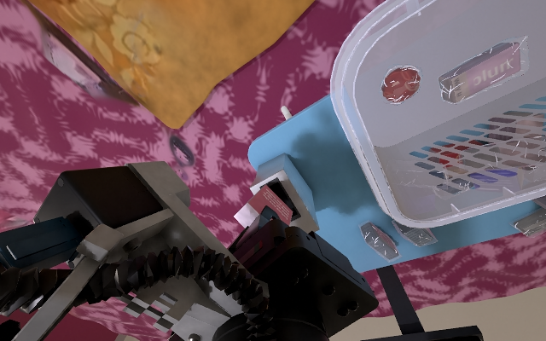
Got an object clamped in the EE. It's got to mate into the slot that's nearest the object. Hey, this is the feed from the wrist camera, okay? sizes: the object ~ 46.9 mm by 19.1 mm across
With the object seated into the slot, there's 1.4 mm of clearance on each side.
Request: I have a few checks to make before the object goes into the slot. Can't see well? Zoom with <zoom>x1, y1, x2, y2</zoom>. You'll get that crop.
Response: <zoom>230, 140, 330, 240</zoom>
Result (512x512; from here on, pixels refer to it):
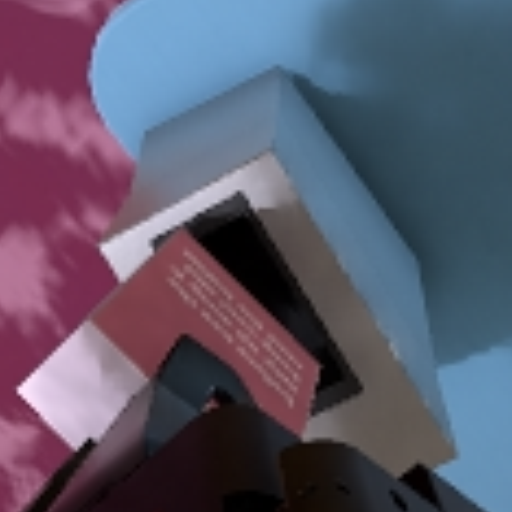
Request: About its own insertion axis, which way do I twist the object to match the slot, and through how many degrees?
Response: Clockwise, through 15 degrees.
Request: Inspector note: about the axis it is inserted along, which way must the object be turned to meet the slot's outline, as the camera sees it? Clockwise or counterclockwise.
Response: clockwise
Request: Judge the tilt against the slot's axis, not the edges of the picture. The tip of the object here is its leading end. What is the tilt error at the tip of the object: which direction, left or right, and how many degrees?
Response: Right, 6°
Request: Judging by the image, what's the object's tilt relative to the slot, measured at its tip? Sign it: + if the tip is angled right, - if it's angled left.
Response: 6°
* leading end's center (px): x=223, y=321
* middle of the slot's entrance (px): x=257, y=317
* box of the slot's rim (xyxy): [168, 213, 346, 415]
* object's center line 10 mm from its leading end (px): x=215, y=335
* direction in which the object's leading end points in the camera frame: [0.19, -0.16, 0.97]
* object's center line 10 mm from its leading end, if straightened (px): x=219, y=338
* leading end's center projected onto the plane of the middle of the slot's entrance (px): x=226, y=306
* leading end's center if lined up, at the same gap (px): x=256, y=331
